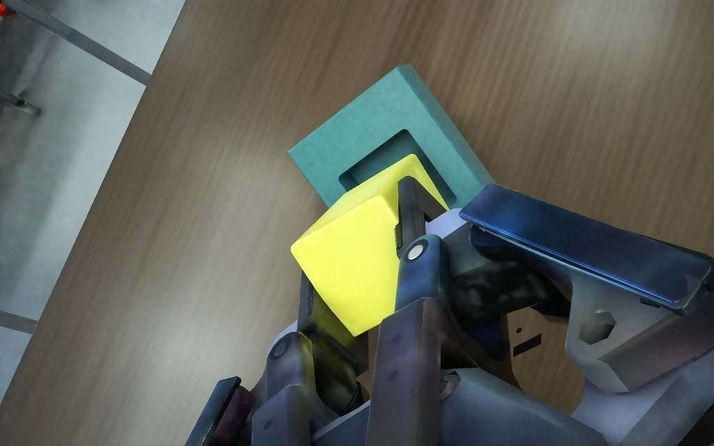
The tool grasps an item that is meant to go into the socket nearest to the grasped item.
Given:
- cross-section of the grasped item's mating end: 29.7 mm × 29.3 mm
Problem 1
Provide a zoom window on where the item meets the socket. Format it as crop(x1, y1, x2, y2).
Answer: crop(310, 90, 570, 350)
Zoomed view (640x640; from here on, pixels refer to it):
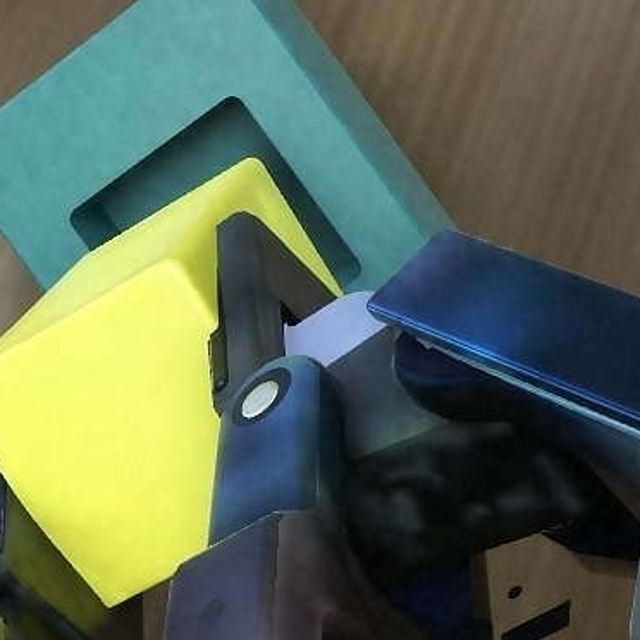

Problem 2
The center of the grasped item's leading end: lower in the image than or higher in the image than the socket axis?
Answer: Lower

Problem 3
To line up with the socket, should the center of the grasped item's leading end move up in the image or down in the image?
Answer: Up

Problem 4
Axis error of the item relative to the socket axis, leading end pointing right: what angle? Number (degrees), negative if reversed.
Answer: 0

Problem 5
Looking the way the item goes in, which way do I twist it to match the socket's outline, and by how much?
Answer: Counterclockwise, 5°

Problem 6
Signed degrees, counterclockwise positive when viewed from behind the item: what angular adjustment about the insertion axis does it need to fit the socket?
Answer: +5

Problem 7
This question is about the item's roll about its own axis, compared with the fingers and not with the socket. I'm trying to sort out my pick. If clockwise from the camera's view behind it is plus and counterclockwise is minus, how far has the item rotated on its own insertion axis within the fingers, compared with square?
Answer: 6°

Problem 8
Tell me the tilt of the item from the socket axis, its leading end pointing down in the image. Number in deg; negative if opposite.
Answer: -1

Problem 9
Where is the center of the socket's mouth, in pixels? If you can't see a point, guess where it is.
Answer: (213, 243)

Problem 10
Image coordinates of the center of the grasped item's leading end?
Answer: (222, 299)

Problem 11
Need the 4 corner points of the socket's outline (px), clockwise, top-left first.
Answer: (64, 216), (235, 90), (366, 272), (192, 389)

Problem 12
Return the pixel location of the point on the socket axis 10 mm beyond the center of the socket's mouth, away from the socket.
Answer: (200, 259)

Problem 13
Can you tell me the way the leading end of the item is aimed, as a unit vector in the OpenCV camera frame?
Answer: [0.22, -0.27, 0.94]

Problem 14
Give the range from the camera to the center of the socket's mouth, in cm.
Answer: 24.4 cm

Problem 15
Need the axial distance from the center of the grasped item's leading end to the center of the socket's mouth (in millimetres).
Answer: 11.0

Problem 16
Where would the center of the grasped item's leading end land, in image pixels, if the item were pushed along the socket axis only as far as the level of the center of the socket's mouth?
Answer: (235, 280)
